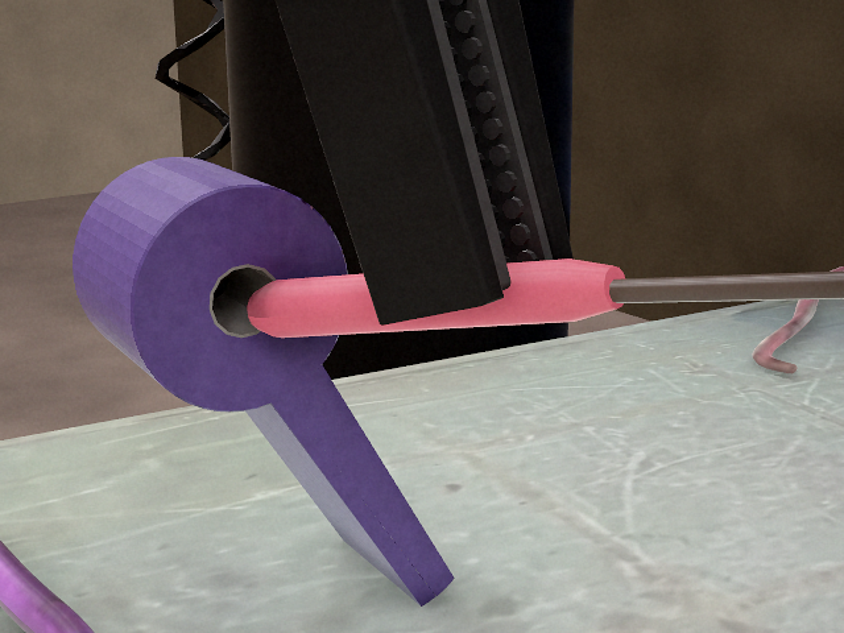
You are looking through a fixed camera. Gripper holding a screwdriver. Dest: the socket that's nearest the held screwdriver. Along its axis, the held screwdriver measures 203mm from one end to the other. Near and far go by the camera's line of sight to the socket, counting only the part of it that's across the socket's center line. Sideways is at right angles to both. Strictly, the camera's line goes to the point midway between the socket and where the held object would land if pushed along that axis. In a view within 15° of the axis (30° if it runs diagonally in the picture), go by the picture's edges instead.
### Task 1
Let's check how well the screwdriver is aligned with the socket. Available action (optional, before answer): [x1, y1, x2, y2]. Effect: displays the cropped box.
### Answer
[190, 180, 430, 420]
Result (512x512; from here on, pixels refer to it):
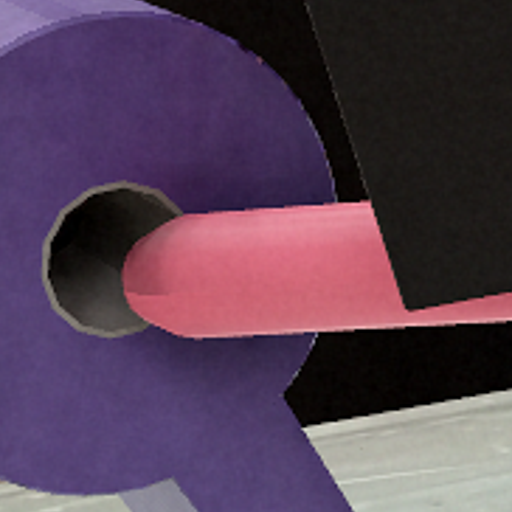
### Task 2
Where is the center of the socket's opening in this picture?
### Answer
(118, 259)
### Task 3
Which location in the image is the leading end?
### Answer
(153, 278)
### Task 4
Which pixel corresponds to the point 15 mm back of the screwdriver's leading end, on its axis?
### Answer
(281, 271)
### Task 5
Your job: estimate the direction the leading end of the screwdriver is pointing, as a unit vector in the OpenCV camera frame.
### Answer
[-0.75, 0.03, 0.66]
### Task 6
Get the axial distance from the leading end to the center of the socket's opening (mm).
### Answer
1.4 mm
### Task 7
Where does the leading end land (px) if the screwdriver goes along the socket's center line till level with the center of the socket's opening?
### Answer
(147, 274)
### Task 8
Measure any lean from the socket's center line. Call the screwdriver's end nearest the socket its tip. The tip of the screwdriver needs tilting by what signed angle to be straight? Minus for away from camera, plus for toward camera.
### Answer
-10°
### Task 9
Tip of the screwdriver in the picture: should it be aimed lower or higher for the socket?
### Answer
higher
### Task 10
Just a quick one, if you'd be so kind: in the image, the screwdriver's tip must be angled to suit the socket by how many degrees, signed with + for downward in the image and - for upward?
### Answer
-22°
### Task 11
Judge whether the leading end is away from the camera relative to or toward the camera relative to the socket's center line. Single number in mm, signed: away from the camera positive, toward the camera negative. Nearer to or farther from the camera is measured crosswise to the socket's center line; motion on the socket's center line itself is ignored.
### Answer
2.9
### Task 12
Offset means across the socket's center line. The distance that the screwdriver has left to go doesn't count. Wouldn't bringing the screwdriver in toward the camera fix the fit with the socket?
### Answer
Yes
